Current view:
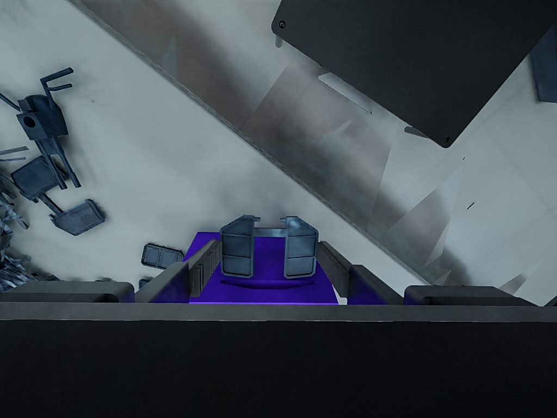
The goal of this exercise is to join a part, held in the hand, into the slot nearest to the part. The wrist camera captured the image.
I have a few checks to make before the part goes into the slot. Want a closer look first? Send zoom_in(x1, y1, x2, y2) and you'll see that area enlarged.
zoom_in(170, 200, 350, 380)
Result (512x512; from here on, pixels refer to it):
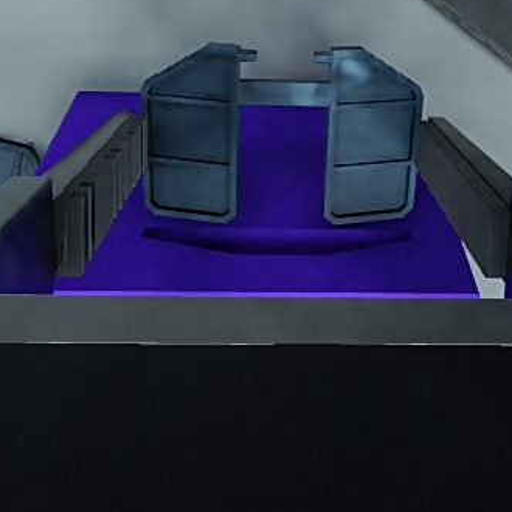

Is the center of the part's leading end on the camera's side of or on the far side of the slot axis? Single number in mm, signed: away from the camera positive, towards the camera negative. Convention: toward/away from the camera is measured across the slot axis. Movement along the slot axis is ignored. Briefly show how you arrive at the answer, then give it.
Leading end at (279,217), slot at (279,241)
Gap along the axis ≈ 5.3 mm
Pushed straight in, it lands at (279,233)
Its miss has a component of 7.6 px away from the camera
Scale that way ≈ 3.01 px/mm
Offset = 7.6 / 3.01 = 2.5 mm
Final answer: 2.5

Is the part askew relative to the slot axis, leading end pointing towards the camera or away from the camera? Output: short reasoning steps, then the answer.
If it were straight, the part would be seen about 48° from end-on
It's seen about 58° from end-on
Its rear end leans 58 - 48 = 10° away from the camera, so its leading end points towards the camera
Final answer: Towards

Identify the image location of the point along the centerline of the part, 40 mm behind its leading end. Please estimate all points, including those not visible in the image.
(285,59)

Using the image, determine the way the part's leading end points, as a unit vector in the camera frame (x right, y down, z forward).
[-0.04, 0.96, 0.27]

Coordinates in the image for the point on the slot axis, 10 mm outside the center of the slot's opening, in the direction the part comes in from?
(280,209)

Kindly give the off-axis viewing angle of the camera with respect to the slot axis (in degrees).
46°

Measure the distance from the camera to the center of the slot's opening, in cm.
16.6 cm

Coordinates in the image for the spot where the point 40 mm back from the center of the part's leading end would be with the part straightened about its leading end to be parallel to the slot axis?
(285,72)
